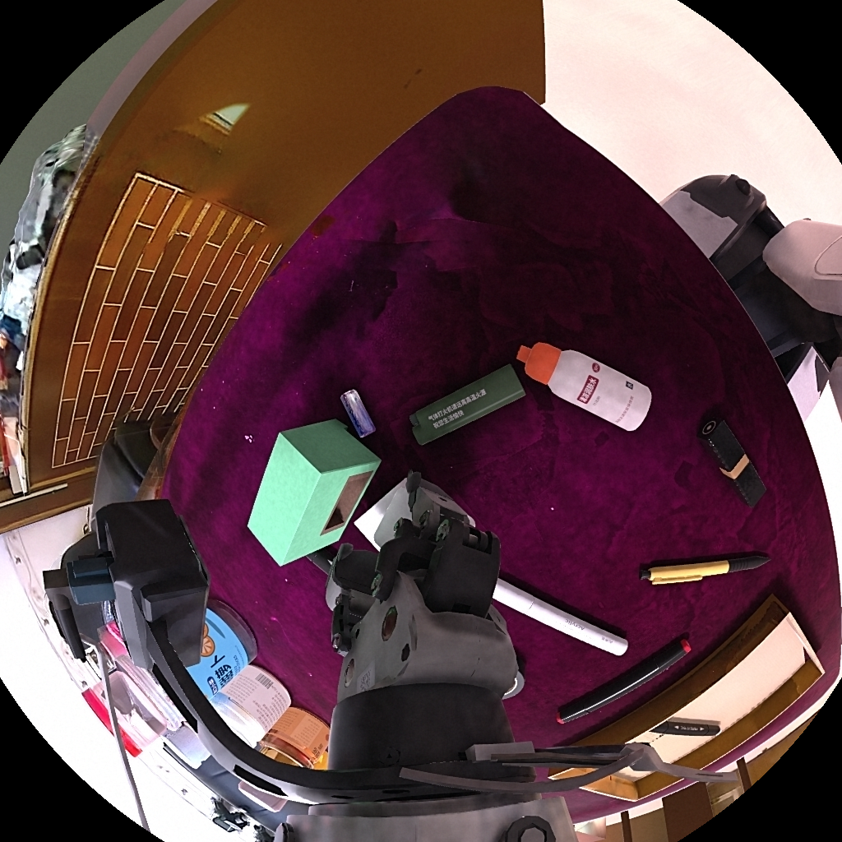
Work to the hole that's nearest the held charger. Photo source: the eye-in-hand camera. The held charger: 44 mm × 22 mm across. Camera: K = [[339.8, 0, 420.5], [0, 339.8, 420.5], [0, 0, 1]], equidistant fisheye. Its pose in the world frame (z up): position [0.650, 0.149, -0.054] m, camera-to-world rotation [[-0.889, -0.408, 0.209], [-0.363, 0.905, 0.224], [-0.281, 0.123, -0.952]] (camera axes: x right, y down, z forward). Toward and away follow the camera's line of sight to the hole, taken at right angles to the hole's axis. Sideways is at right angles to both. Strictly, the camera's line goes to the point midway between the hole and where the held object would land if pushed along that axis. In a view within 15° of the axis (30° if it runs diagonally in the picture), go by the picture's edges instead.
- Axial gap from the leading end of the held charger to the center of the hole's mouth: 34 mm
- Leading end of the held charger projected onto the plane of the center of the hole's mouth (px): [357, 477]

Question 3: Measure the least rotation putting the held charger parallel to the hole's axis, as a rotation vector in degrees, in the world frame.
[-1, -3, -3]

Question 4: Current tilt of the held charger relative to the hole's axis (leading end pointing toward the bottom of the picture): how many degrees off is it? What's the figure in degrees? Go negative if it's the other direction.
1
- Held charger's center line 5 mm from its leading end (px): [400, 514]
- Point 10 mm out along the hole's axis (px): [356, 512]
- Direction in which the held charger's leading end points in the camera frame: [-0.76, -0.49, 0.42]
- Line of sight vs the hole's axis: 68 degrees

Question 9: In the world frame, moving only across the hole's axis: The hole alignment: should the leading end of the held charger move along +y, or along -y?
+y
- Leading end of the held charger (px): [394, 509]
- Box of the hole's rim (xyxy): [324, 476, 368, 530]

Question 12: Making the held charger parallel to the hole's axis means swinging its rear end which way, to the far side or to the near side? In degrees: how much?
Far side, 4 degrees

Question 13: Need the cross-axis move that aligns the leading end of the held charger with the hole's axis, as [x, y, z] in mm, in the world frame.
[2.6, 24.3, -3.4]

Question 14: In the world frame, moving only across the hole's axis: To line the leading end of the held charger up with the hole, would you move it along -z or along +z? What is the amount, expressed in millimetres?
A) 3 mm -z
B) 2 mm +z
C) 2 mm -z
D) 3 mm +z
A

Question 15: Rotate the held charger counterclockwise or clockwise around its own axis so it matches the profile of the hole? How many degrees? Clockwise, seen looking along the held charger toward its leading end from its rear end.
Counterclockwise, 1 degree

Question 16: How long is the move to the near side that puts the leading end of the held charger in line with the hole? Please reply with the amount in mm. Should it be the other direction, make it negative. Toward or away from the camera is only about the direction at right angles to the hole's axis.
-16

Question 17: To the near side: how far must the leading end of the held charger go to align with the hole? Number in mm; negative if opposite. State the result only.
-16
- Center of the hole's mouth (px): [346, 503]
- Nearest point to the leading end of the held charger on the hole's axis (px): [380, 535]

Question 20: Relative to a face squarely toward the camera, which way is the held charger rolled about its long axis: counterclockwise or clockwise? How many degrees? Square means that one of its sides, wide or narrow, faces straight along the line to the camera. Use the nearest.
Counterclockwise, 29 degrees
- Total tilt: 4 degrees
